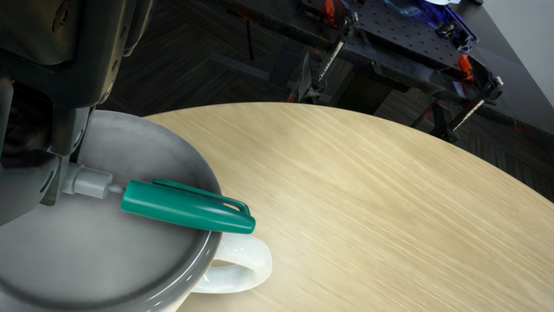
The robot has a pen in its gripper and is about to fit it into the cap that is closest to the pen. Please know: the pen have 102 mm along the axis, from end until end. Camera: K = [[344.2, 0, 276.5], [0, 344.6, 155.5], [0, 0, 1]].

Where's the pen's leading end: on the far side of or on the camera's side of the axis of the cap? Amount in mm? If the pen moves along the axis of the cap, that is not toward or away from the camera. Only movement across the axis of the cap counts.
Hard to tell from this view: somewhere between 4 mm to the camera's side and 7 mm to the far side. A closer look or another angle would help.
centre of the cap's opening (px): (126, 194)
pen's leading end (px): (126, 190)
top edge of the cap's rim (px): (131, 180)
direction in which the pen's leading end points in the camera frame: [0.93, 0.28, 0.23]
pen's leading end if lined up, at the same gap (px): (125, 194)
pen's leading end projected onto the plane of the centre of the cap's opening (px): (126, 191)
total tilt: 0°
